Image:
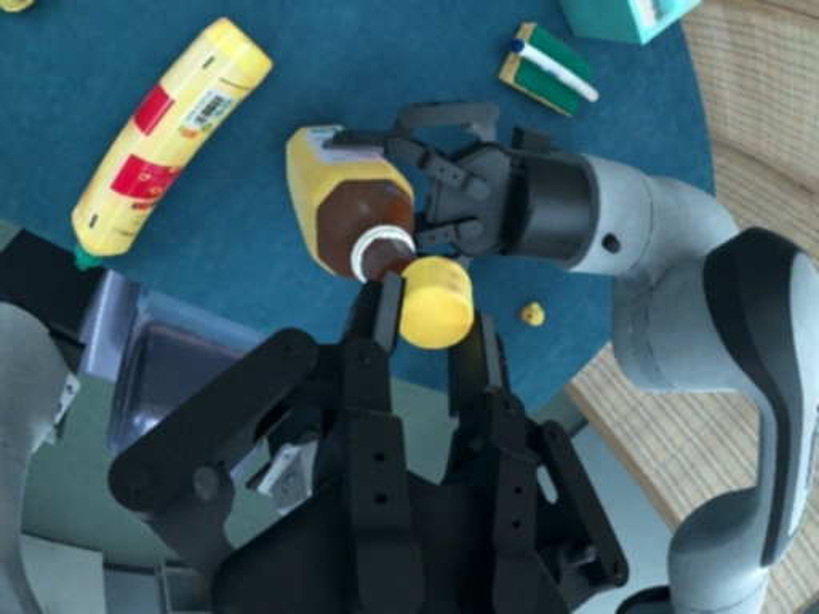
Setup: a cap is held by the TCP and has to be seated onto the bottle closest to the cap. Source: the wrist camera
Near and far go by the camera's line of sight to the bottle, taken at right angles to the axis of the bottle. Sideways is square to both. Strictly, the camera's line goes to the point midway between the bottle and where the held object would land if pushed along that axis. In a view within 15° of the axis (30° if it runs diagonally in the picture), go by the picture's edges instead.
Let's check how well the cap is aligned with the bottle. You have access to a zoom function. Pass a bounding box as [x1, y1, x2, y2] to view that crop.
[340, 180, 500, 340]
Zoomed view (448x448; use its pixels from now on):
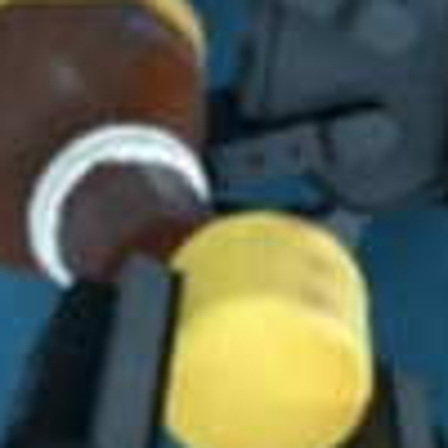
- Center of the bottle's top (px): (164, 280)
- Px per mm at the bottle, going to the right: 6.8
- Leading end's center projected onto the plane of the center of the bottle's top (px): (224, 256)
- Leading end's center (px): (259, 302)
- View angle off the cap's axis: 36.0°
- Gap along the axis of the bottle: 12 mm
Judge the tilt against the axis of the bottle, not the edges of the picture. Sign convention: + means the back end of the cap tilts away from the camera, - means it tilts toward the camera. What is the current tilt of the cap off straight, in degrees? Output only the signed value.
-14.2
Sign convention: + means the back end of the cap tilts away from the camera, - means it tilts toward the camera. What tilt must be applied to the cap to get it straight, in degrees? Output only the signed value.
+14.2
